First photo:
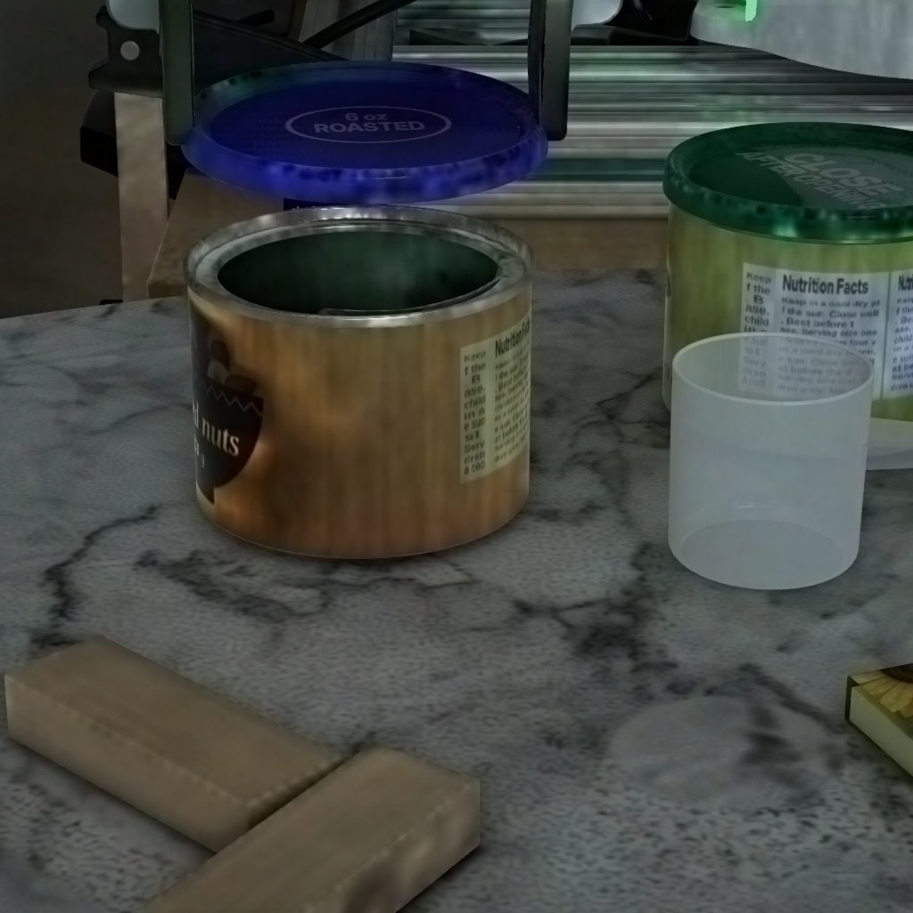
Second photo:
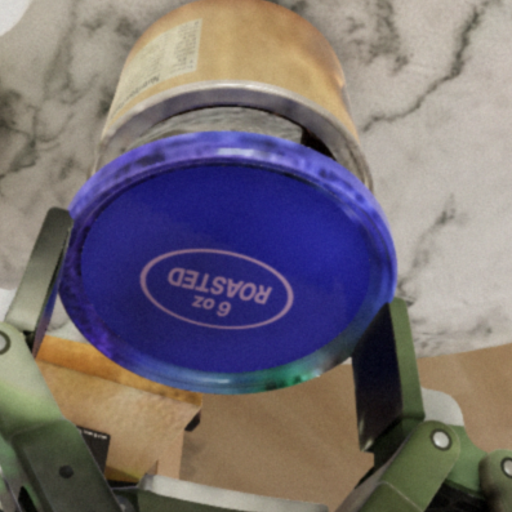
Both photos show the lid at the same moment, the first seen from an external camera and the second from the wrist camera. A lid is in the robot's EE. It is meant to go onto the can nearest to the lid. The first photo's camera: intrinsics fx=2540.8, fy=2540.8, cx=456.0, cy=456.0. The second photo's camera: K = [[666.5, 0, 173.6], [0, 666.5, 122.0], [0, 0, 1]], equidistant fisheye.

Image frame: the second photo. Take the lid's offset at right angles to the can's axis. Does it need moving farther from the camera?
Yes.
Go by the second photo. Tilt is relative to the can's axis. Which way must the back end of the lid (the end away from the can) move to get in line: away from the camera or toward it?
Away from the camera
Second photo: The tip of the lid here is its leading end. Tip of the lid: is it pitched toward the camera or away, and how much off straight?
Away, 3°
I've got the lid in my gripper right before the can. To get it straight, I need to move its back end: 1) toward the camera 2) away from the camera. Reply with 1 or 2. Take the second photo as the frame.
2
